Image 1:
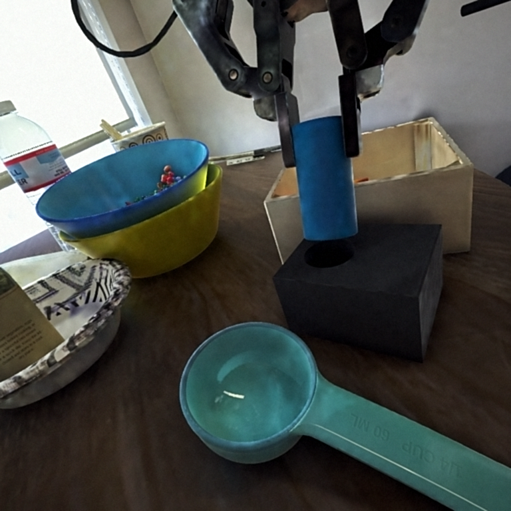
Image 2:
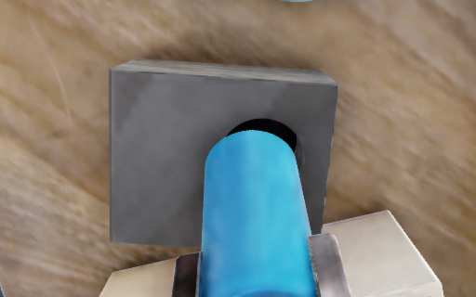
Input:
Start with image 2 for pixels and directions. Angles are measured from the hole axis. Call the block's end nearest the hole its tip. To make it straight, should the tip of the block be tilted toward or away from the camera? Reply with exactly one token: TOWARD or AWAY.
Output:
AWAY
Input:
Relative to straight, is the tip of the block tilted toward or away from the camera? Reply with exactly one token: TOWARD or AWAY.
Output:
TOWARD
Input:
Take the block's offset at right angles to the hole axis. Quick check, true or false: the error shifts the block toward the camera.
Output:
True
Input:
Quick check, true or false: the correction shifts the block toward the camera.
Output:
False
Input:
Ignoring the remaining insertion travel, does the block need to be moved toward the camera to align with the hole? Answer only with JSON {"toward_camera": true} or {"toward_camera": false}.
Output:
{"toward_camera": false}
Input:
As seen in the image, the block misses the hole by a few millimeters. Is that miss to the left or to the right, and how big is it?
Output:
To the left, 4 mm
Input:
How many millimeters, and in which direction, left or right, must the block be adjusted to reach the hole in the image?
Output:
4 mm, right
